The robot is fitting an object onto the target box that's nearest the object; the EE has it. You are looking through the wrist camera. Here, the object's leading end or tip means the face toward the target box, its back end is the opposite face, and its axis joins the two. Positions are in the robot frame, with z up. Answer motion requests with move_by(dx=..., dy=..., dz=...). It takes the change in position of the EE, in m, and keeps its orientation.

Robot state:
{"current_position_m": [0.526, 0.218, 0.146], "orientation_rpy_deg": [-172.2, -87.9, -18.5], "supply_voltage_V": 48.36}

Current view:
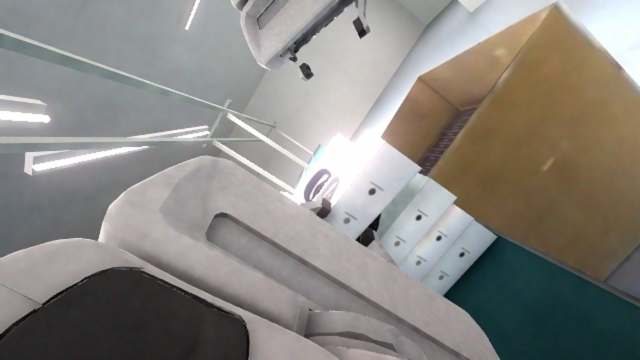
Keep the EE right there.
move_by(dx=0.000, dy=0.000, dz=0.000)
